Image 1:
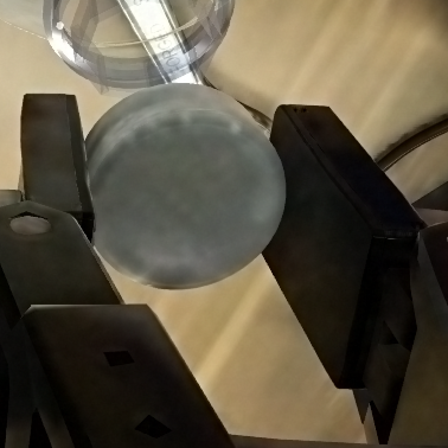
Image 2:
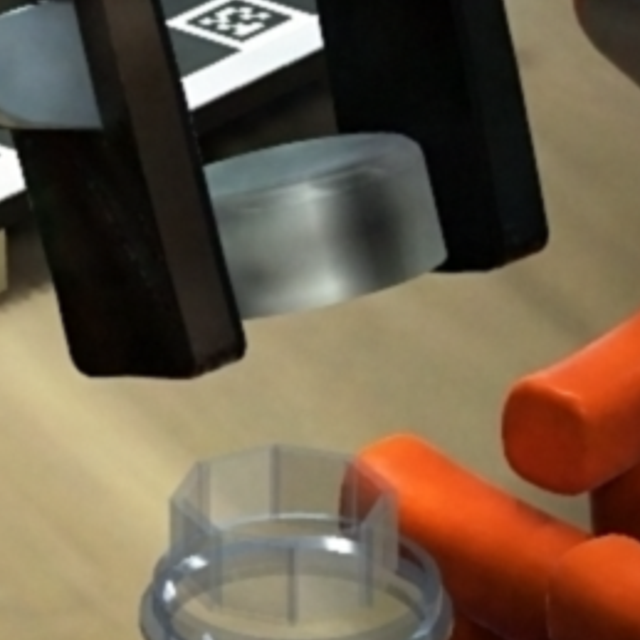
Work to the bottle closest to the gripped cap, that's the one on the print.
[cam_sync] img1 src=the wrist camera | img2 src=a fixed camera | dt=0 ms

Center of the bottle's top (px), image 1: x=147, y=50
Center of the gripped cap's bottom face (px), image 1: x=170, y=172
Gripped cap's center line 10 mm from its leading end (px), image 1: x=183, y=206
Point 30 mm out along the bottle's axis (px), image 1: x=175, y=198
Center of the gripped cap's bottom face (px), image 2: x=308, y=283
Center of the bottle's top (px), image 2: x=284, y=495
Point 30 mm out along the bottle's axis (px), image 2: x=286, y=207
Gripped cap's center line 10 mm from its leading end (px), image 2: x=285, y=179
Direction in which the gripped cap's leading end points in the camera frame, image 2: [0.22, 0.96, 0.17]
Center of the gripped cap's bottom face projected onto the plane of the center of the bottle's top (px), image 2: x=307, y=502
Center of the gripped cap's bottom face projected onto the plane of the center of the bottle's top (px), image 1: x=149, y=63
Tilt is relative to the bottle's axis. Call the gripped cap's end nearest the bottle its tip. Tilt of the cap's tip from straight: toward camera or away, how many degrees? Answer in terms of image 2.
Toward, 15.2°
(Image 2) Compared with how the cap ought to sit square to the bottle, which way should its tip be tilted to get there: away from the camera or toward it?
Away from the camera
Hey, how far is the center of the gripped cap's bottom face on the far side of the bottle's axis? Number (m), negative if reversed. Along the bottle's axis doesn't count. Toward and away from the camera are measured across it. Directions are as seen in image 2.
-0.0015
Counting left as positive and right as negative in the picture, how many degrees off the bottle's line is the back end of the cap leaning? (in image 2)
12.6°
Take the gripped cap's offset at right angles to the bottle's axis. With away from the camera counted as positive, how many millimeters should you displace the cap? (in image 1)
-2.6 mm
